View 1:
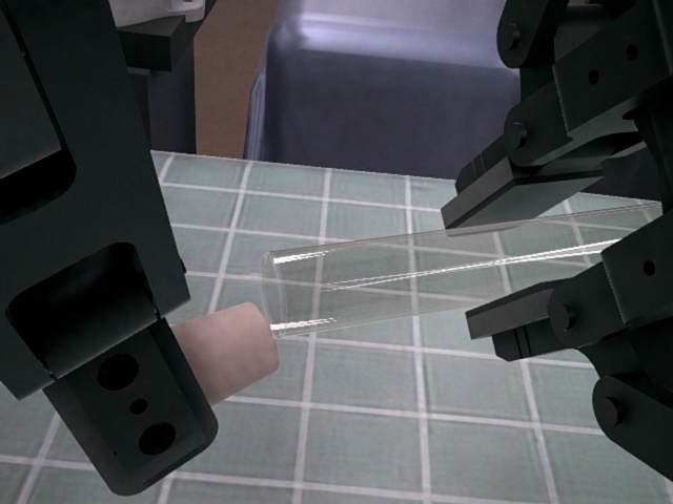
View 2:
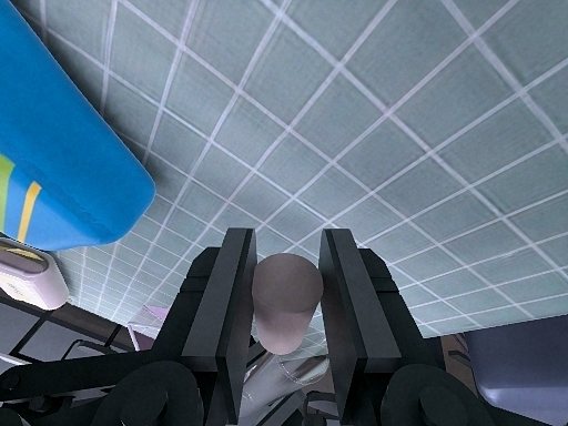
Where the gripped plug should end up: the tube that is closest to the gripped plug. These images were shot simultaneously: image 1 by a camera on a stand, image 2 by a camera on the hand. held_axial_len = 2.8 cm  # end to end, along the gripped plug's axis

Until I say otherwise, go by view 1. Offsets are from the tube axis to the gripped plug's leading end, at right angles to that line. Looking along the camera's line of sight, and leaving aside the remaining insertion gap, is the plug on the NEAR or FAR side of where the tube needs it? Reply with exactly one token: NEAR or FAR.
NEAR

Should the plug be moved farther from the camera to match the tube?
Yes

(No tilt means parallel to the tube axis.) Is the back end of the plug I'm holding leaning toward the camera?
Yes.

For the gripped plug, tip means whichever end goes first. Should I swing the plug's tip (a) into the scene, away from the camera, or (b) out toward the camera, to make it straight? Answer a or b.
b

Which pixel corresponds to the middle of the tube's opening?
(269, 295)

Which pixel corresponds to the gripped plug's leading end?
(263, 335)

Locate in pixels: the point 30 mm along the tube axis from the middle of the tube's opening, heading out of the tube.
(127, 316)

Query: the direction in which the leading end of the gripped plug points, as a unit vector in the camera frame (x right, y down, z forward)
[0.87, -0.35, 0.35]

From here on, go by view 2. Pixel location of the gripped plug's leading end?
(280, 331)

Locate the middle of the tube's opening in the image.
(303, 349)

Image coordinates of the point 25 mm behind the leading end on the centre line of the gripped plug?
(286, 284)

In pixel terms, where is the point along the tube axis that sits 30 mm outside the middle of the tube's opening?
(336, 320)

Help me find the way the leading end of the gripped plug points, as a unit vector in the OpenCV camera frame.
[-0.08, 0.78, 0.62]

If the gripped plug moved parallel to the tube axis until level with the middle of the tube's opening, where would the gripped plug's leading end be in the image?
(278, 334)

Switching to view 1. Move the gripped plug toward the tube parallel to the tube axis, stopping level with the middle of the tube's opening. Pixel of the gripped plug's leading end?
(281, 332)

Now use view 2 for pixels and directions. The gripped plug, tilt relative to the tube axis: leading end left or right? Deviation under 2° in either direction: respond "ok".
Right

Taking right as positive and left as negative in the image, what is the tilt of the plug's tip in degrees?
8.4°
